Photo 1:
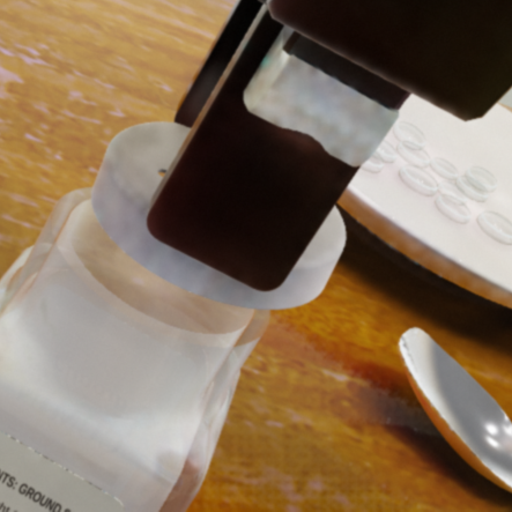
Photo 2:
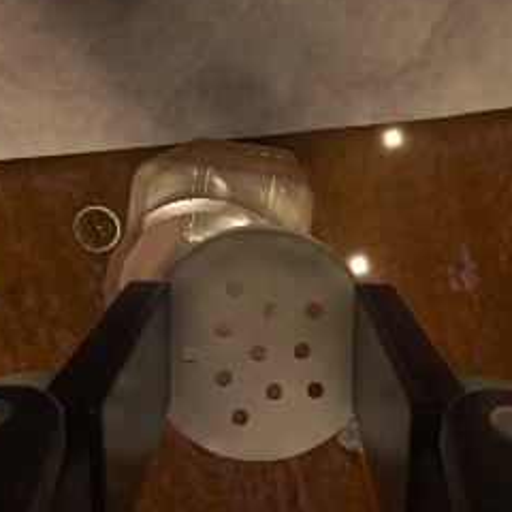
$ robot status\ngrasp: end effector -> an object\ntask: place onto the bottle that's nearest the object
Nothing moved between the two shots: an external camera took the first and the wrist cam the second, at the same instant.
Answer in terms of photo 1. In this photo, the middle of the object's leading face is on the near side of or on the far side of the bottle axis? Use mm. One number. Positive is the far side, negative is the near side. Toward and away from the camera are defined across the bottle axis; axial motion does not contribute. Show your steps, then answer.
Photo 1: leading end at [210, 231], bottle at [162, 262]
Photo 2: leading end at [260, 331], bottle at [203, 295]
Let g be the gap along the axis, d the offset away from photo 1's camera, and s the offset to the right in photo 1
s ≈ 3.9 mm
In photo 1 it looks 8.1 mm out along the axis: 0.88 g + 0.48 d - 0.01 s = 8.1
In photo 2 it looks 12.1 mm across the axis (right is positive): 0.99 d + 0.15 s = 12.1
Solving: g = 2.9 mm, d = 11.6 mm
Answer: 11.6
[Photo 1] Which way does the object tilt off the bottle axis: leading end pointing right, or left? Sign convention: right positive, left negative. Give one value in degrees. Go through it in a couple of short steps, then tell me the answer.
Leading end at [210, 231]
10 mm back along its center line: [232, 180]
If it were straight, that would be at [239, 183]
The difference has a component of 7.3 px left
At about 6.36 px/mm, that's 7.3 / 6.36 = 1.1 mm
Its tail end leans asin(1.1 / 10) = 6° that way, so its leading end points right
Answer: 6
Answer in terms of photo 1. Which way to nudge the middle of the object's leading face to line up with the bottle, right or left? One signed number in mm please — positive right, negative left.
-3.9
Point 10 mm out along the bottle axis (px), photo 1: [192, 211]
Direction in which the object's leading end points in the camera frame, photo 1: [-0.33, 0.83, 0.44]
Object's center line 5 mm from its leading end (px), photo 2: [260, 340]
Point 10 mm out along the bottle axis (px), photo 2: [196, 317]
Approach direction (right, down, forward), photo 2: [-0.02, -0.17, 0.99]
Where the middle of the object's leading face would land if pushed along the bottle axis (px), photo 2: [260, 325]
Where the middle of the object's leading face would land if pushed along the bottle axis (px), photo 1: [201, 245]
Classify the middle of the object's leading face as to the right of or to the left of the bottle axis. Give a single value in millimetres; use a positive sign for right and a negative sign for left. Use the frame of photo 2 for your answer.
11.6
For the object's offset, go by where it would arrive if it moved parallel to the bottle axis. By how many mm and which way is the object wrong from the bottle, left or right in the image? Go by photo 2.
11.6 mm right
